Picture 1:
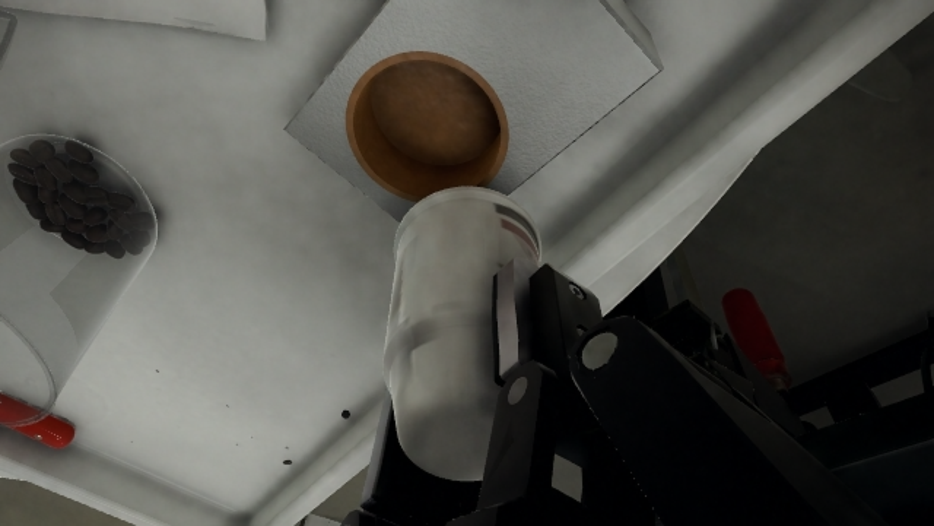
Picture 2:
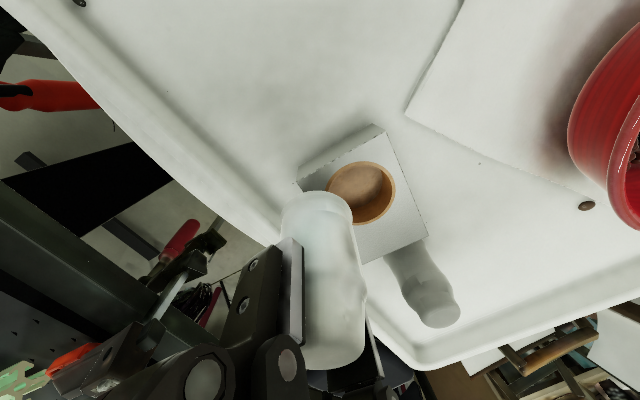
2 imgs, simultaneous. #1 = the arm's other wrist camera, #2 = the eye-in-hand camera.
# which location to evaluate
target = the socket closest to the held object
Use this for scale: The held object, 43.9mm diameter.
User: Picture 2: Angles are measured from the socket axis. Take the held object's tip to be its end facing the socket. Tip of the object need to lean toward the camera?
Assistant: No
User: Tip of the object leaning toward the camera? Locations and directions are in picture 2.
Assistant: Yes
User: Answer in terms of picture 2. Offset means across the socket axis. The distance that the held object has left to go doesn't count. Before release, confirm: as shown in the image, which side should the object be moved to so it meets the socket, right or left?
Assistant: Right
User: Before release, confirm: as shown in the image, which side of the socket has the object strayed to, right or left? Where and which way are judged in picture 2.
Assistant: Left
